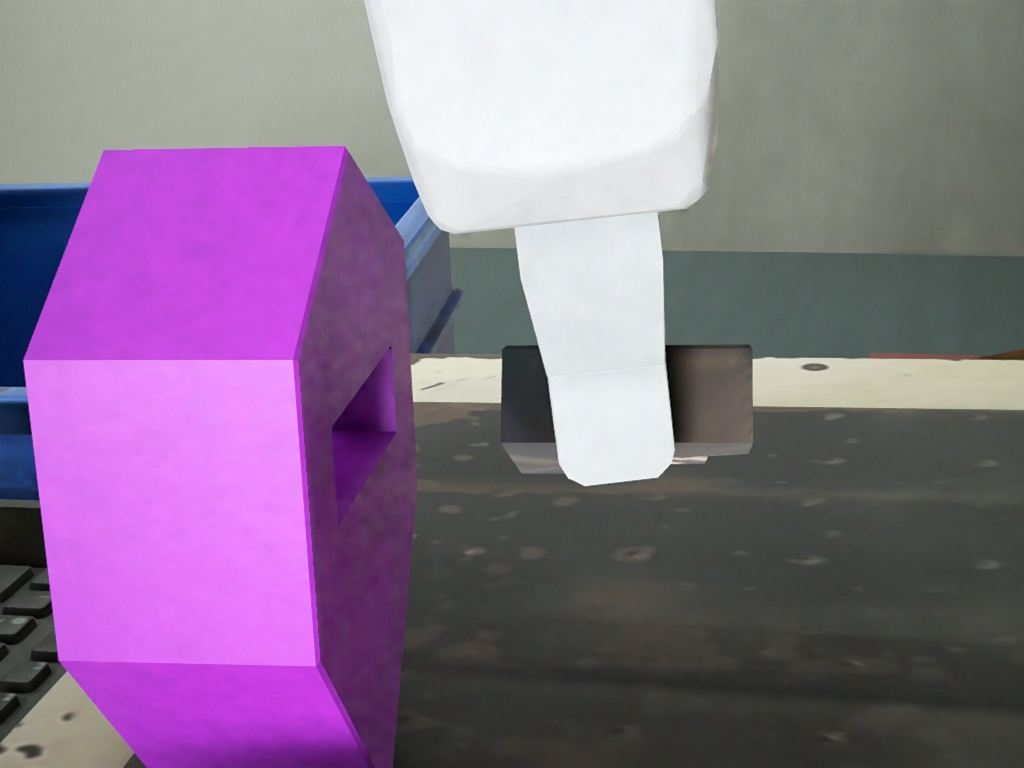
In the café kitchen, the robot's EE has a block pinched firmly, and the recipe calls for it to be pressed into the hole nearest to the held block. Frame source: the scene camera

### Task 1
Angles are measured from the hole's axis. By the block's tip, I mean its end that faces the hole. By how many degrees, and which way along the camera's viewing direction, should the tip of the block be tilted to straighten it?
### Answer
3° away from the camera

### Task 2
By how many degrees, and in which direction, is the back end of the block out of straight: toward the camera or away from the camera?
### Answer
3°, away from the camera

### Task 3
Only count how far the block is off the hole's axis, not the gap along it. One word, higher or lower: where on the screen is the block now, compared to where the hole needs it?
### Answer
higher
